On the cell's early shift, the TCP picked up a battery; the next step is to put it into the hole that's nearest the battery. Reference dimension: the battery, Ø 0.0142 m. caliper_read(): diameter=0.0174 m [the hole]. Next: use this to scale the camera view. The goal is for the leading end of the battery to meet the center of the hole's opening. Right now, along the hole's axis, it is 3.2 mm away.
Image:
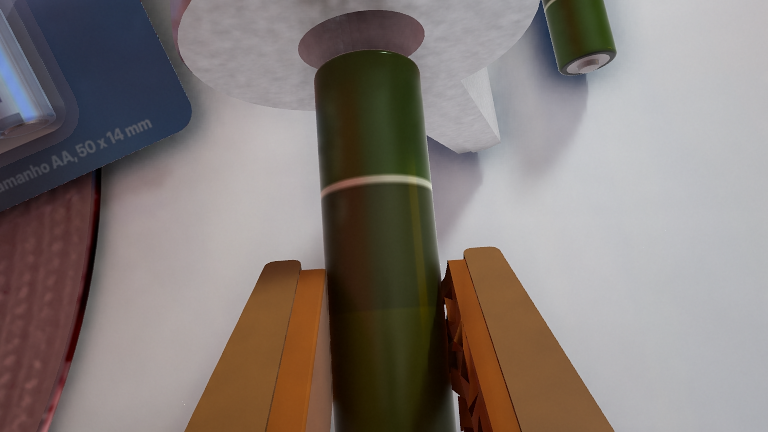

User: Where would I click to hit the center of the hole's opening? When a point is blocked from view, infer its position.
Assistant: (361, 45)

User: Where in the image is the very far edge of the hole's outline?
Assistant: (365, 71)

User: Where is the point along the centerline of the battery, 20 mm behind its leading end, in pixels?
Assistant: (377, 208)

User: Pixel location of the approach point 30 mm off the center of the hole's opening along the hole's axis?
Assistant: (394, 262)

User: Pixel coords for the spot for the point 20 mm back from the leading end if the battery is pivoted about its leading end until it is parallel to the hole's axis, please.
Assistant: (388, 209)

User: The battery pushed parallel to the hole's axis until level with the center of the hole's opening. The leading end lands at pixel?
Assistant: (362, 42)

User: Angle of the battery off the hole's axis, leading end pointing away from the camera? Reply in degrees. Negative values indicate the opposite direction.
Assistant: 3

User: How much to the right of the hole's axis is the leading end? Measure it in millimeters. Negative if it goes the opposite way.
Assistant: 0.2

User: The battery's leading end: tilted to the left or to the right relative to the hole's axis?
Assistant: right

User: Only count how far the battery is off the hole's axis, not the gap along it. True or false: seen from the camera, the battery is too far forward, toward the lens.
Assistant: True

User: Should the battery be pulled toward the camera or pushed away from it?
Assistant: pushed
